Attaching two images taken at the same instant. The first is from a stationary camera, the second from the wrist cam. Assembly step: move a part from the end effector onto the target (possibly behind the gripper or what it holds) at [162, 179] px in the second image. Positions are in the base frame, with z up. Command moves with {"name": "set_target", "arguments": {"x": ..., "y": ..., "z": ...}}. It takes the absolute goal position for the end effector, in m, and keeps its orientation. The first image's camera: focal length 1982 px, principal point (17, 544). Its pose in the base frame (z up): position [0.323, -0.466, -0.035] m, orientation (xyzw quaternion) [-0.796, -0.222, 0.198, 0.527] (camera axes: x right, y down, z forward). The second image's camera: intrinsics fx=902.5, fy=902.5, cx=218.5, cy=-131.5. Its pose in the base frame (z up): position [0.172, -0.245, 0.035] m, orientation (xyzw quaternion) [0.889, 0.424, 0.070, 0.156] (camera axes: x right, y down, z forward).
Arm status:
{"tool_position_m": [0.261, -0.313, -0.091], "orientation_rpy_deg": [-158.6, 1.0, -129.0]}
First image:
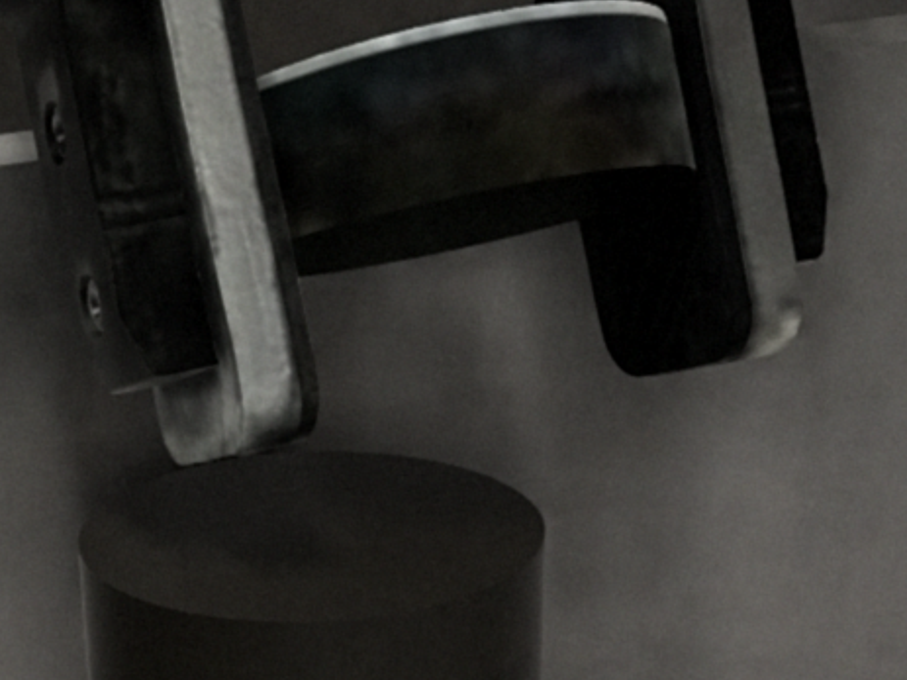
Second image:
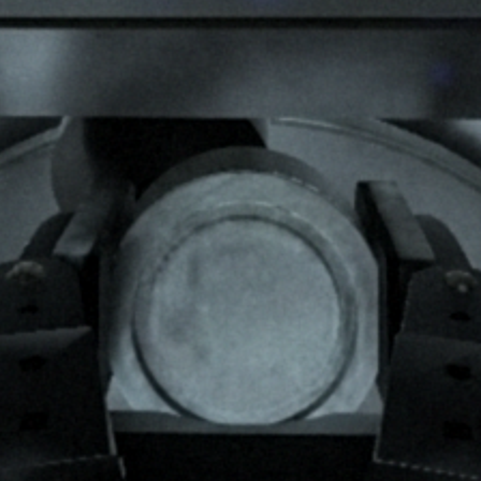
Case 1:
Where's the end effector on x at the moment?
0.261
